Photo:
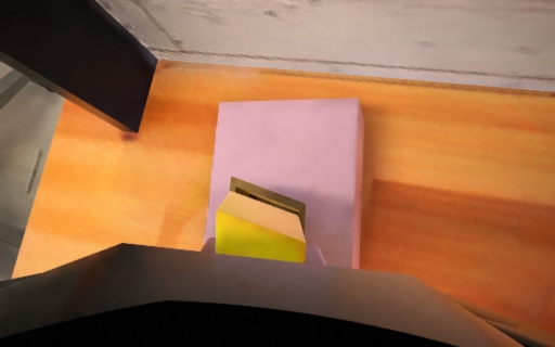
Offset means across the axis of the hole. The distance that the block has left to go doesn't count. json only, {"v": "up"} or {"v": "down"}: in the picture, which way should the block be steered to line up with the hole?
{"v": "up"}
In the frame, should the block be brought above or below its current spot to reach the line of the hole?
Above
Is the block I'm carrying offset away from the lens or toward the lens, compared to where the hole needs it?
It's offset toward the lens.
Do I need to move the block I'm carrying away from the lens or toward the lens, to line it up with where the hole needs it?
I need to move it away from the lens.
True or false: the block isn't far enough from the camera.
True
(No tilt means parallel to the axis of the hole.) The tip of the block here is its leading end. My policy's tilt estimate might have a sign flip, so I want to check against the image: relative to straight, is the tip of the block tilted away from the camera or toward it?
The tip is tilted away from the camera.
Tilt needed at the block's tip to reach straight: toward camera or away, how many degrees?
Toward, 19°
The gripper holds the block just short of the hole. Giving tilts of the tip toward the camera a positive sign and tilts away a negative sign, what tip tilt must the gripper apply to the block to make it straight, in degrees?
+19°
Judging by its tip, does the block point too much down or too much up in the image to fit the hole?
up
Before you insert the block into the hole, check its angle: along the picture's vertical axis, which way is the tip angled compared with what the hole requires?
Up
